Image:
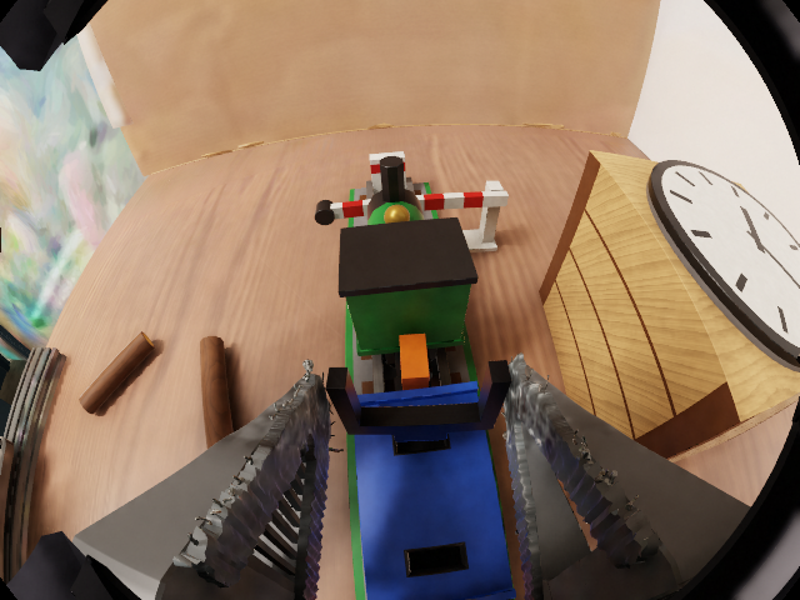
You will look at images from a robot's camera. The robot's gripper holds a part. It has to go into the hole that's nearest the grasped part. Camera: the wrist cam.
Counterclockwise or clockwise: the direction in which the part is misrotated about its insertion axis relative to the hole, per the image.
clockwise
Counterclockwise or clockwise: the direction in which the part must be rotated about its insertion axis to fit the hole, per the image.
counterclockwise
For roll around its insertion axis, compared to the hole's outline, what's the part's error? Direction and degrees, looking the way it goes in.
Clockwise 5°
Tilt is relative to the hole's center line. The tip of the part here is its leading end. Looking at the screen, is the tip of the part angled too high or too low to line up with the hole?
Too low
